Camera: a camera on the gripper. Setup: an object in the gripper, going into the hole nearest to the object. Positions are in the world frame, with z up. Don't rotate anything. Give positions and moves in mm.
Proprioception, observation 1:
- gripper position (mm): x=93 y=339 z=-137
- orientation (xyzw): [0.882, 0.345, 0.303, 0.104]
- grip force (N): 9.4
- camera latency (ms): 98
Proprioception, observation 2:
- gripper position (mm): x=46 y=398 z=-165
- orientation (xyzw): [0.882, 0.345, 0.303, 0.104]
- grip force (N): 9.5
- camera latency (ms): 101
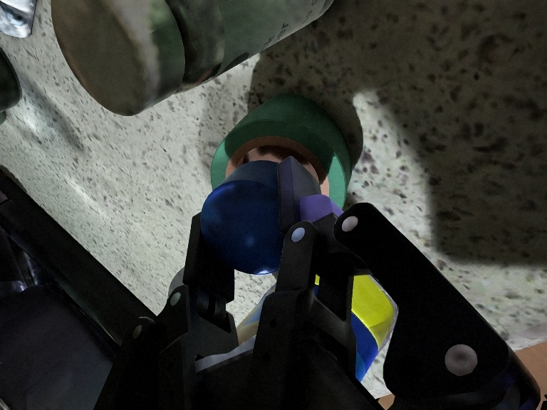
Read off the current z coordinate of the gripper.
-165 mm
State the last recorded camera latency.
101 ms
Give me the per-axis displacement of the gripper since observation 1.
x=-47 y=59 z=-28
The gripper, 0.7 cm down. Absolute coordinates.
x=46 y=398 z=-172
